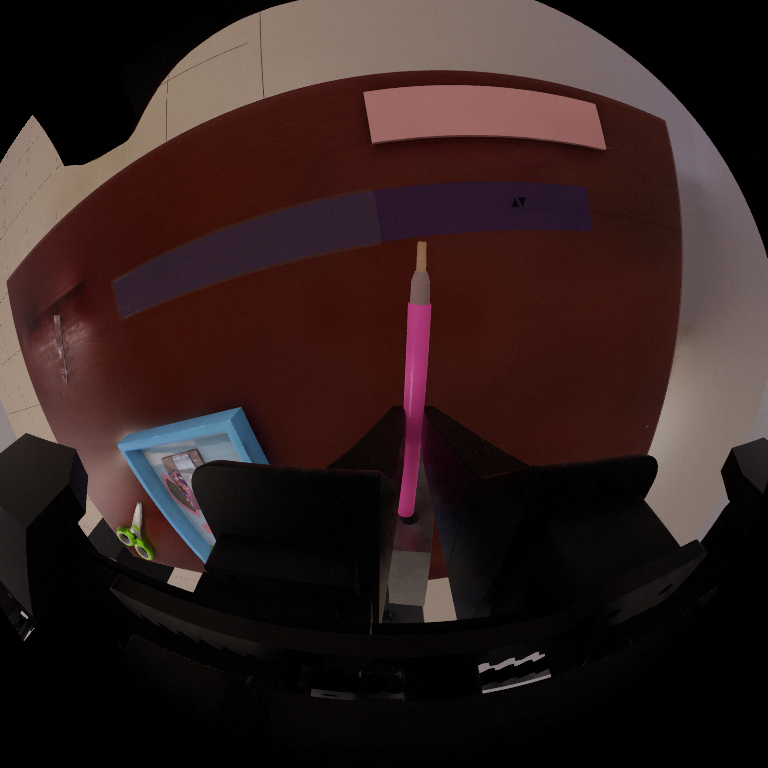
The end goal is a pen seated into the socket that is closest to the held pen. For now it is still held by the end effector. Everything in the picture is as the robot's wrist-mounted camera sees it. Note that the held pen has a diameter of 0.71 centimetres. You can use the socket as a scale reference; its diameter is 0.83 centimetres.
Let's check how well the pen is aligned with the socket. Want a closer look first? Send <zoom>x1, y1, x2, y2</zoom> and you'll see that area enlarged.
<zoom>360, 450, 460, 550</zoom>
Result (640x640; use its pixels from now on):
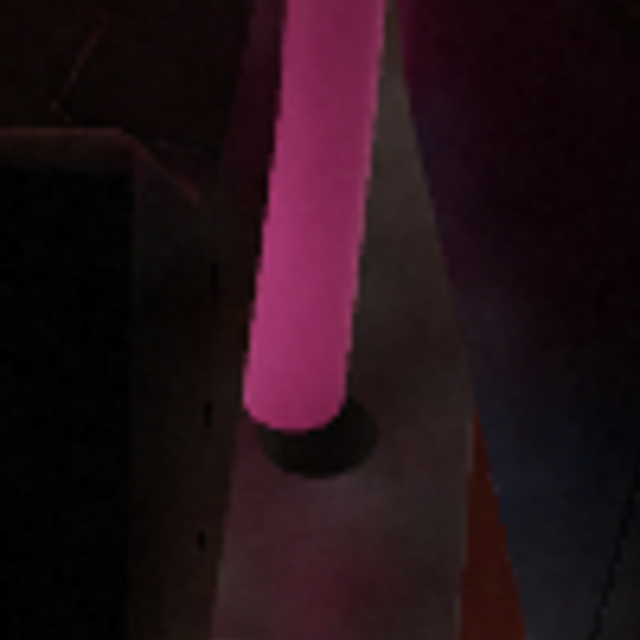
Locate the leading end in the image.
(292, 392)
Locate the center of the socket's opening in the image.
(318, 433)
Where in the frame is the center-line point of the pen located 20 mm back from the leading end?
(310, 184)
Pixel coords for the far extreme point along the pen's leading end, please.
(292, 356)
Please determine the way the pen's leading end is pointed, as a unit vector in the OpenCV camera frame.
[-0.02, 0.91, 0.41]
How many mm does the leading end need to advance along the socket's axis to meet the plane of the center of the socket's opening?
2.1 mm
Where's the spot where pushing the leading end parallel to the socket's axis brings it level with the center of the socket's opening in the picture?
(292, 412)
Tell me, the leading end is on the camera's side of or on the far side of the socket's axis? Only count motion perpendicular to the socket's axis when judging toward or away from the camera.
Far side
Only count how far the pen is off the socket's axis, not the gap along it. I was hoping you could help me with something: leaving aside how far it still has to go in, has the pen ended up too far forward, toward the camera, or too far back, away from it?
back
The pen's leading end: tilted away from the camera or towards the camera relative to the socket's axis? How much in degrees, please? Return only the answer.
1° away
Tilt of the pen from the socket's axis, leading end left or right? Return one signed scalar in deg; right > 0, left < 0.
-3
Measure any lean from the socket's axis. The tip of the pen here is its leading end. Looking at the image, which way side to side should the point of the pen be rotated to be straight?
Right
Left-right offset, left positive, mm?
1.9 mm
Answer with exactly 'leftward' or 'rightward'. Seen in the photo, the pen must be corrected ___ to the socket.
rightward
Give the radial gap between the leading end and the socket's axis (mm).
2.7
